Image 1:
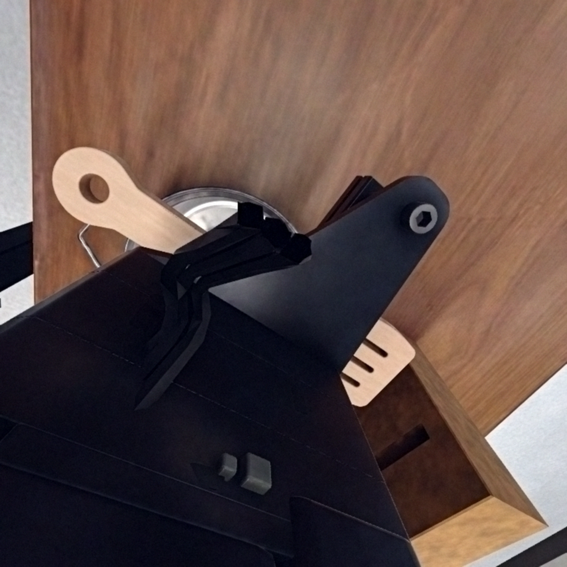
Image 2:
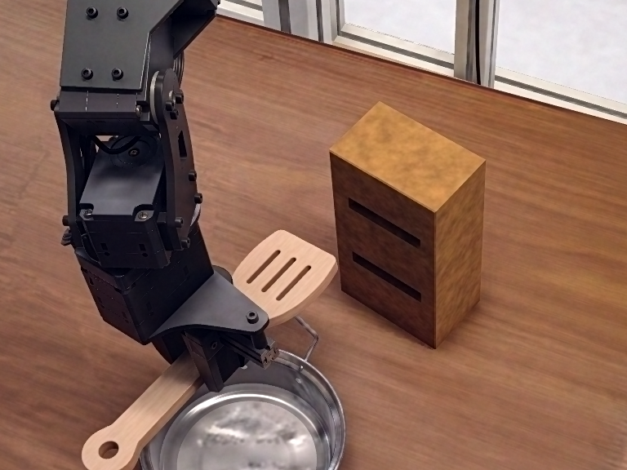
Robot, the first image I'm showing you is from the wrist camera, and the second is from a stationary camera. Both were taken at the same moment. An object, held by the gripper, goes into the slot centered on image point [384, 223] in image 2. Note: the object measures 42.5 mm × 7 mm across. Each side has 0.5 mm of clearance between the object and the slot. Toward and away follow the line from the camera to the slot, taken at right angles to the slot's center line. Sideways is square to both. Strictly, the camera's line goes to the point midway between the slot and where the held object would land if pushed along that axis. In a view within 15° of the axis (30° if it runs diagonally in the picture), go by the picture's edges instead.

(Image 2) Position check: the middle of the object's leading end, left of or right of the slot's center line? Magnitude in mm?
17.2 mm left
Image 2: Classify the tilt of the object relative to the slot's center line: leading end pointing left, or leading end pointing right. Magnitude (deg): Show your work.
Leading end at (310, 246)
50 mm back along its center line: (243, 316)
If it were straight, that would be at (242, 314)
The difference has a component of 1.8 px right
At about 2.11 px/mm, that's 1.8 / 2.11 = 0.9 mm
Its back end leans asin(0.9 / 50) = 1° that way, so its leading end points left
=> 1 degree left
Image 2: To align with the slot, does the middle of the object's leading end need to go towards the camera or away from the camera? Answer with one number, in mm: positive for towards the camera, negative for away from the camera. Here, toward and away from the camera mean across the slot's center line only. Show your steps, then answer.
Image 2: leading end at (310, 246), slot at (384, 223)
Image 1: leading end at (387, 377), slot at (390, 454)
Let g be the gap along the axis, d the offset away from image 2's camera, and s the offset to the right in image 2
s ≈ -17.2 mm
In image 2 it looks 33.2 mm out along the axis: 0.88 g + 0.47 d + 0.01 s = 33.2
In image 1 it looks -29.6 mm across the axis (down is positive): -0.93 d + 0.36 s = -29.6
Solving: g = 24.5 mm, d = 25.2 mm
=> 25.2
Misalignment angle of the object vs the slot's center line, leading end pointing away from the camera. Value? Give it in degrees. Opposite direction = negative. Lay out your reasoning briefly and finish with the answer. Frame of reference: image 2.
If it were straight, the object would be seen about 64° from end-on
It's seen about 66° from end-on
Its back end leans 66 - 64 = 2° away from the camera, so its leading end points towards the camera
=> -2
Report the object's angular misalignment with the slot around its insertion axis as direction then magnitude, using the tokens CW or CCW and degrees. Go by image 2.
CCW 7
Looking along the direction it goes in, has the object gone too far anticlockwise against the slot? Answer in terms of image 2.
Yes
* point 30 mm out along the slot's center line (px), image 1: (346, 431)
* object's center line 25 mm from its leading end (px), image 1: (348, 352)
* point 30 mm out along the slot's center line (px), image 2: (344, 263)
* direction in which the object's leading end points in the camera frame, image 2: [0.63, -0.65, 0.42]
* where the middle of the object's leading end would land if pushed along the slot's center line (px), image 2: (341, 215)
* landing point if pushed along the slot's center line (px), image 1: (419, 398)
